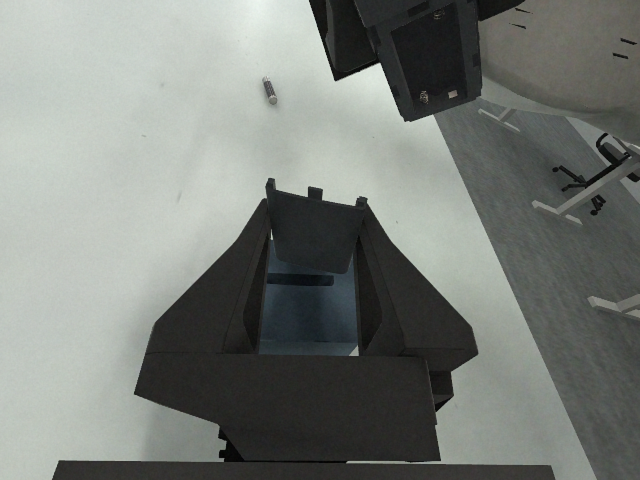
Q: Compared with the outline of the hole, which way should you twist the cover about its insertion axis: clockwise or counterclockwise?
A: Twist it counterclockwise.

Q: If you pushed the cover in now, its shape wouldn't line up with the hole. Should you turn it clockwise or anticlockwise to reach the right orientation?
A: Turn it anticlockwise.

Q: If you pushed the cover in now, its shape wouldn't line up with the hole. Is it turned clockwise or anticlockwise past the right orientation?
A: It's turned clockwise past it.

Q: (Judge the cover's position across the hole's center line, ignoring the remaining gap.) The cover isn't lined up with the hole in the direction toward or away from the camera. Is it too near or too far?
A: Too far

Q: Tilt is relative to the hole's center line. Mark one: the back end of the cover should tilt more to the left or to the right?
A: right

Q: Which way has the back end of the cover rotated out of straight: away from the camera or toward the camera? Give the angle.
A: Toward the camera, 2°

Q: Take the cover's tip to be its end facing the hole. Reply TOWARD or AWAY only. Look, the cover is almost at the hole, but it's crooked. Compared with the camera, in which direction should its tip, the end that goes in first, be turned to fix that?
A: TOWARD

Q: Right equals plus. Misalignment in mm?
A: 4.9 mm

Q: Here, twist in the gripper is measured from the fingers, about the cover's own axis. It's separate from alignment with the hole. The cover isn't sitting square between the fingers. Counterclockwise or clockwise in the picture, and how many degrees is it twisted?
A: Clockwise, 12°

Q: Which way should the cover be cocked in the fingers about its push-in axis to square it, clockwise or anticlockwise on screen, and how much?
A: anticlockwise, 12°

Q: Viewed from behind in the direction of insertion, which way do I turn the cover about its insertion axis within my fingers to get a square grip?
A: Anticlockwise
